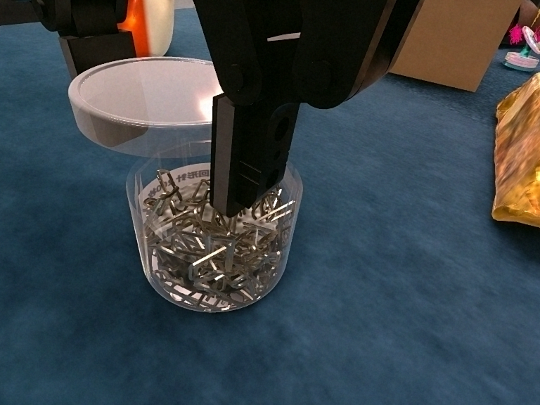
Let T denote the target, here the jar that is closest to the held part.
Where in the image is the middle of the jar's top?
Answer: x=218, y=179
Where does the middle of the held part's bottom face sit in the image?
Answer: x=175, y=111
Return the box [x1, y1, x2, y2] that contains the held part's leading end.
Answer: [76, 80, 261, 157]
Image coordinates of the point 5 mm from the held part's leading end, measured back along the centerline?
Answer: x=173, y=96
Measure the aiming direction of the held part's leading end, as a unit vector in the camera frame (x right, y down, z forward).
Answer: [-0.10, 0.77, 0.63]
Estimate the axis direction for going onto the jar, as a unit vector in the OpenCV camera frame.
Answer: [-0.11, 0.76, 0.64]
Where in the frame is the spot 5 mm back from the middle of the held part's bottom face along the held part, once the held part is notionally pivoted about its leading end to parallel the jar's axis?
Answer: x=173, y=96
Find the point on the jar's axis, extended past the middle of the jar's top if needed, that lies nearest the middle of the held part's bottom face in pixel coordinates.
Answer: x=218, y=141
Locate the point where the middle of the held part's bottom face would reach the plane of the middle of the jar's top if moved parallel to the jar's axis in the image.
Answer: x=177, y=147
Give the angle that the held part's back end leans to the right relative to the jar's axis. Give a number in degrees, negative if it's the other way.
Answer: -0.5
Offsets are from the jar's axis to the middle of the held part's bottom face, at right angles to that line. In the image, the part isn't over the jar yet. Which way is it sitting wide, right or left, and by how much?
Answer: Left, 12.8 mm
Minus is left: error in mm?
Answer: -12.8 mm
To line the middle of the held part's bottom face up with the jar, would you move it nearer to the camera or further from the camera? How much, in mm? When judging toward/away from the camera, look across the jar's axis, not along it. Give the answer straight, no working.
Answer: Nearer, 19.6 mm
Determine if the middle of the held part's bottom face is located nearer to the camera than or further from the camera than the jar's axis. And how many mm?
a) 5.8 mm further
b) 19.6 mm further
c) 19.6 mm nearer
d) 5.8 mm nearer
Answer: b
